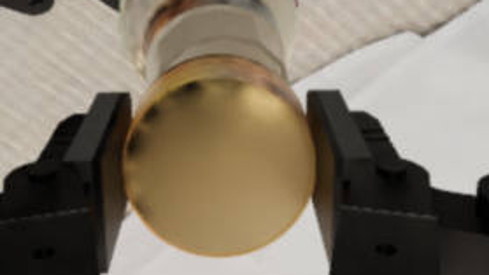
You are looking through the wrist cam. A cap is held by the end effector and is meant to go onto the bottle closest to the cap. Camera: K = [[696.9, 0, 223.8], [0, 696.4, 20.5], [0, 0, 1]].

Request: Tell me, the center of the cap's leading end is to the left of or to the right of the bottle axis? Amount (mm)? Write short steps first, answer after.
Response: Leading end at (219, 138), bottle at (221, 96)
Gap along the axis ≈ 14.6 mm
Pushed straight on, it lands at (214, 103)
Its miss has a component of 8.4 px to the left
Scale that way ≈ 4.03 px/mm
Offset = 8.4 / 4.03 = 2.1 mm
=> 2.1 mm left
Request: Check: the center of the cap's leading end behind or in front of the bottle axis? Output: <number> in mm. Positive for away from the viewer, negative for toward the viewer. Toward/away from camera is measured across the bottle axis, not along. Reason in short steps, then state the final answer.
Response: Leading end at (219, 138), bottle at (221, 96)
Gap along the axis ≈ 14.6 mm
Pushed straight on, it lands at (214, 103)
Its miss has a component of 5.7 px away from the viewer
Scale that way ≈ 3.36 px/mm
Offset = 5.7 / 3.36 = 1.7 mm
=> +1.7
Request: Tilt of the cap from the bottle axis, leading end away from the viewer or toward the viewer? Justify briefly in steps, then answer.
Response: If it were straight, the cap would be seen about 37° from end-on
It's seen about 22° from end-on
Its rear end leans 37 - 22 = 15° toward the viewer, so its leading end points away from the viewer
=> away
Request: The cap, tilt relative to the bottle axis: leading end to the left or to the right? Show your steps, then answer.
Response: Leading end at (219, 138)
10 mm back along its center line: (219, 155)
If it were straight, that would be at (224, 165)
The difference has a component of 3.1 px to the left
At about 4.61 px/mm, that's 3.1 / 4.61 = 0.7 mm
Its rear end leans asin(0.7 / 10) = 4° that way, so its leading end points to the right
=> right
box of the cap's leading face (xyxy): [131, 53, 308, 218]
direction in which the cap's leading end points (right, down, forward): [0.00, -0.22, 0.98]
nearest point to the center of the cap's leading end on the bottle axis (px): (227, 130)
